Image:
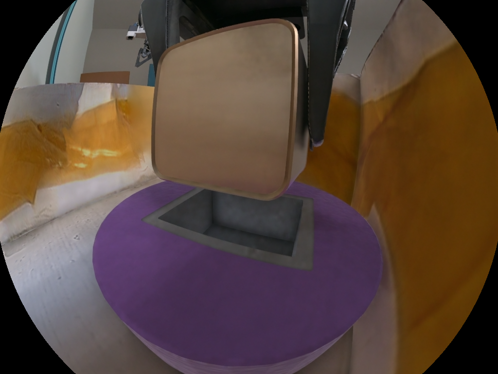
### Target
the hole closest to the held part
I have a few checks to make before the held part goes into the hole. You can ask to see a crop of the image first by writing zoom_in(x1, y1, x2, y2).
zoom_in(70, 0, 370, 300)
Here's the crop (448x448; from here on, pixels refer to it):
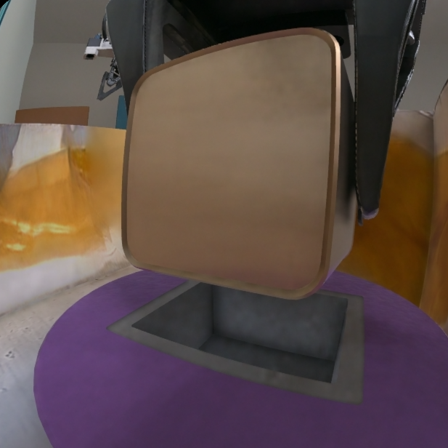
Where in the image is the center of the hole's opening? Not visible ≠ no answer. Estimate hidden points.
[253, 312]
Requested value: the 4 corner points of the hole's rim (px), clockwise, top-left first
[128, 325], [212, 275], [348, 298], [338, 384]
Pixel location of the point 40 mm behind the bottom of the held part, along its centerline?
[256, 105]
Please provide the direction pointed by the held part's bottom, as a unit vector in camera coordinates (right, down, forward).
[-0.06, 0.96, 0.26]
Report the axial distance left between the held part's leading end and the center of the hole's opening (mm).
12.2 mm
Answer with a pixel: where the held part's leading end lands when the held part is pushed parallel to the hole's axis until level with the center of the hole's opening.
[245, 309]
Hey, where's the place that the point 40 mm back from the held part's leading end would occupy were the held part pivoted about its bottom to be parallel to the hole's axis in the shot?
[255, 100]
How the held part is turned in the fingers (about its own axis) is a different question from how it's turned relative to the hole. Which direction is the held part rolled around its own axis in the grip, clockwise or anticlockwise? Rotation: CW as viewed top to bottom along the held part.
Clockwise
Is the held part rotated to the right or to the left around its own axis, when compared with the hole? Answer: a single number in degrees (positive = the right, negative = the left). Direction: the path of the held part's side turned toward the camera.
-5
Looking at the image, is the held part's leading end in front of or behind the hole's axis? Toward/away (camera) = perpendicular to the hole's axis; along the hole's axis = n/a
Behind
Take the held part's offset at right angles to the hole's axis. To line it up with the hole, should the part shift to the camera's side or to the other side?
the camera's side
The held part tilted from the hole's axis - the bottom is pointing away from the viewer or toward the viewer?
Toward
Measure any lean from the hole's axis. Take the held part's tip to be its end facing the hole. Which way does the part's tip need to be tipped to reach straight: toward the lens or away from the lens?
Away from the lens, by 4°.
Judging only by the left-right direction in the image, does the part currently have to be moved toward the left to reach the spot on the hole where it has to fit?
No
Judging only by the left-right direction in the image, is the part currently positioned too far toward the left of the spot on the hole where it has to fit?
Yes
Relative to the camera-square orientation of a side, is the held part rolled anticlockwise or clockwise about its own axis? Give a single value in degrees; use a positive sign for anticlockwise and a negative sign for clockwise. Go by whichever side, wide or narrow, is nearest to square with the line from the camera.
-27
